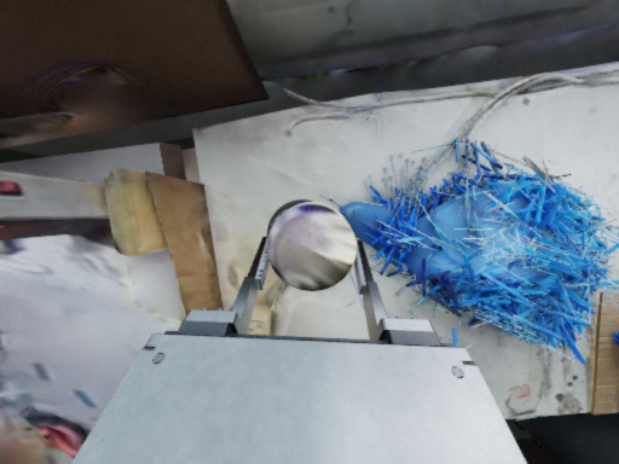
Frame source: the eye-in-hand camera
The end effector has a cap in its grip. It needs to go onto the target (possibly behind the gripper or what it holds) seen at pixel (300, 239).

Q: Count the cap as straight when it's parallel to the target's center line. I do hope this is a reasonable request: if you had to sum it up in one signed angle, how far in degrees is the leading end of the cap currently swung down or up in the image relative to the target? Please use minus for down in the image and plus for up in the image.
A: +7.7°
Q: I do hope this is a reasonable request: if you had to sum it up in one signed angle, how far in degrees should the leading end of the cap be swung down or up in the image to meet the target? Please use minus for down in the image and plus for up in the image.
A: -7.7°
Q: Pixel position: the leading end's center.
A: (312, 241)
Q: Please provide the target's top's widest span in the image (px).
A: 67
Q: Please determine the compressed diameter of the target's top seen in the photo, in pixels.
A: 65
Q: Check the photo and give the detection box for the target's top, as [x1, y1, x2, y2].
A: [267, 206, 332, 270]
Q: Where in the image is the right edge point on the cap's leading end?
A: (352, 241)
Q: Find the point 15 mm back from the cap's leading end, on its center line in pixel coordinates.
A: (311, 246)
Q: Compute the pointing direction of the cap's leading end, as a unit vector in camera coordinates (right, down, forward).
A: [0.05, -0.22, 0.97]
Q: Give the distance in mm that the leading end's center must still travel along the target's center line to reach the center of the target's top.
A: Can't tell exactly from nearly end-on: probably 0 to 10 mm. A side view would help.
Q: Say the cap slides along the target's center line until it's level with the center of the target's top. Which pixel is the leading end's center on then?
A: (312, 240)
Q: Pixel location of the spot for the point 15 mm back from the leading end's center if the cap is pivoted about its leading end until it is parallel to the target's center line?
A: (312, 243)
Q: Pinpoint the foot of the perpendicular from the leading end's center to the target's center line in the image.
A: (299, 239)
